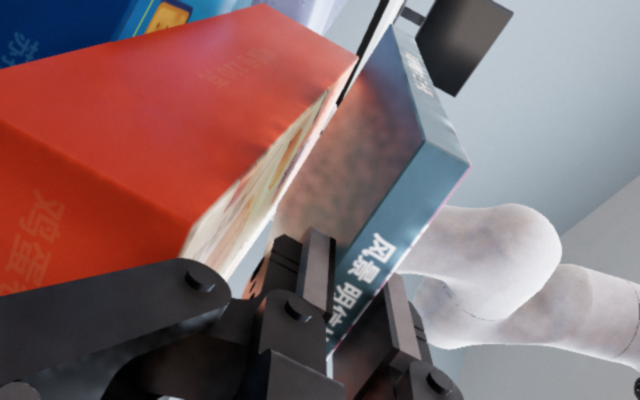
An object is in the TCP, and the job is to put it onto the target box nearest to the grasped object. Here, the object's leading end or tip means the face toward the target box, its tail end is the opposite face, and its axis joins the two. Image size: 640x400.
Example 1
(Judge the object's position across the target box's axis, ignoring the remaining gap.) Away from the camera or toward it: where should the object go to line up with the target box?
Away from it
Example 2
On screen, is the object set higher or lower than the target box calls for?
higher
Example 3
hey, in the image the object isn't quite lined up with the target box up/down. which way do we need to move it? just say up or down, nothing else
down
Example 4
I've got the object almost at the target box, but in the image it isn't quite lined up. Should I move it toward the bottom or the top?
bottom
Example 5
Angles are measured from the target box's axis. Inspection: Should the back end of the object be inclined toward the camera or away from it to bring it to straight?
The back end should be inclined 10° toward the camera.
